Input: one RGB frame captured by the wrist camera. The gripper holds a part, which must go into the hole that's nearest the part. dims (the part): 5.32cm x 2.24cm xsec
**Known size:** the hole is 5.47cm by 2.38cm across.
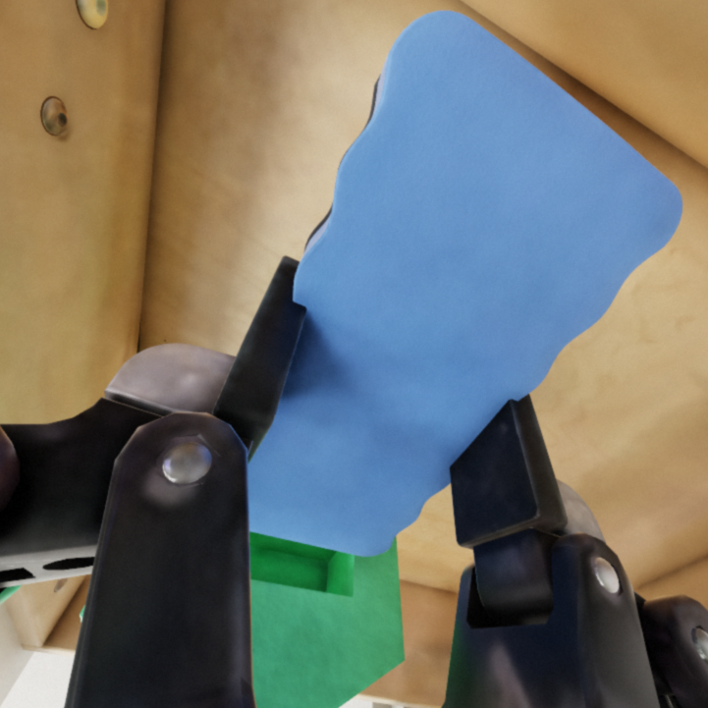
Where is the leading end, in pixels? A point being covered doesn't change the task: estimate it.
x=297, y=507

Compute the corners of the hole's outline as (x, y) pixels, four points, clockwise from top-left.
x=208, y=493, x=355, y=527, x=353, y=597, x=178, y=566

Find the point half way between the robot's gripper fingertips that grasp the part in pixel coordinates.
x=391, y=338

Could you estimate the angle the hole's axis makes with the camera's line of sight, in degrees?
27°

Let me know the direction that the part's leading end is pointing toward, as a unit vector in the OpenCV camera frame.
[-0.45, 0.77, 0.44]

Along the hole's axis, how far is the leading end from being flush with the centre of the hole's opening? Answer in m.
0.0240 m

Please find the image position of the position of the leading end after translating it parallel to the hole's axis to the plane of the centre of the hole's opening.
x=278, y=544

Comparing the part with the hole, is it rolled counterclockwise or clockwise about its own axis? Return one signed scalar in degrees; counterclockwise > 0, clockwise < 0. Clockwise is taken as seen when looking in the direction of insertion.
2

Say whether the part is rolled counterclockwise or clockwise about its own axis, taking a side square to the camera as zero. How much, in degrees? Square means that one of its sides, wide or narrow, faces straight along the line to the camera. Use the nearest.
Counterclockwise, 22°

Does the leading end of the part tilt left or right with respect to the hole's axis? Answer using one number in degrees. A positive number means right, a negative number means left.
-3

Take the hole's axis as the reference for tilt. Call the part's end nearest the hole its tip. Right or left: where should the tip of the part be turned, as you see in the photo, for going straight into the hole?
right

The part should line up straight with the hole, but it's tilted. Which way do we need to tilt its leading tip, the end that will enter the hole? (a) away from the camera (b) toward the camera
a
